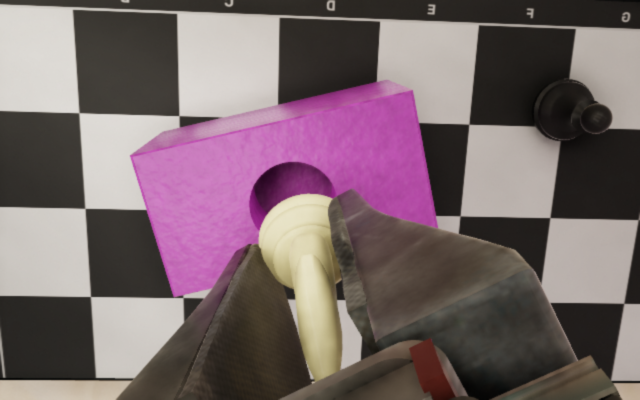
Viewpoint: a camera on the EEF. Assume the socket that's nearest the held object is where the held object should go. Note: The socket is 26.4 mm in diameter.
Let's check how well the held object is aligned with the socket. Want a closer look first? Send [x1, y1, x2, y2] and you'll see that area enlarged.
[180, 100, 450, 370]
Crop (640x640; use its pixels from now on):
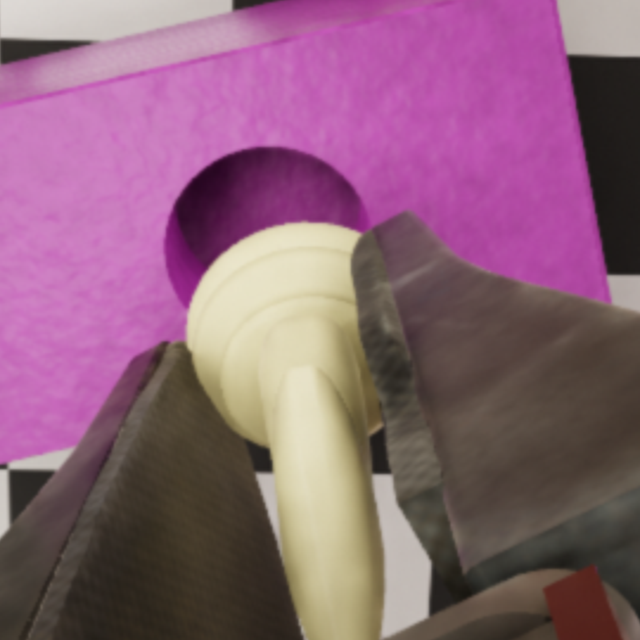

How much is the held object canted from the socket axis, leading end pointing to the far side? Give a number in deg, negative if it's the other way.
-10

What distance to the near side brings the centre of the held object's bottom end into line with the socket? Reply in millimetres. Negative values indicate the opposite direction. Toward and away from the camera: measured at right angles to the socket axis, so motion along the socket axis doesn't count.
0.8

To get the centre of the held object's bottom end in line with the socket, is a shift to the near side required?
Yes

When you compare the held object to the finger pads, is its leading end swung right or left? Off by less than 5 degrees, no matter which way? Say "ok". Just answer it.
ok

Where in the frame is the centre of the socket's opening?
x=269, y=249

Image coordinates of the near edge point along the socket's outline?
x=262, y=146

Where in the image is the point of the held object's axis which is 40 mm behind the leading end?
x=331, y=558

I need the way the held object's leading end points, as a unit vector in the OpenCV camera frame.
[-0.07, -0.42, 0.91]

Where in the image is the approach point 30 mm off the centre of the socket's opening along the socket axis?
x=271, y=322

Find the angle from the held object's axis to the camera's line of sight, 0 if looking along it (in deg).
28 degrees

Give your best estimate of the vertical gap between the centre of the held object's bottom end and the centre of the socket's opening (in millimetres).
29.9 mm

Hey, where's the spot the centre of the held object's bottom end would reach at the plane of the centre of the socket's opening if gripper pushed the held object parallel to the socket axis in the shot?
x=298, y=253

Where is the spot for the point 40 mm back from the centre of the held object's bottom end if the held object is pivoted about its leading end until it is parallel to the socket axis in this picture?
x=321, y=483
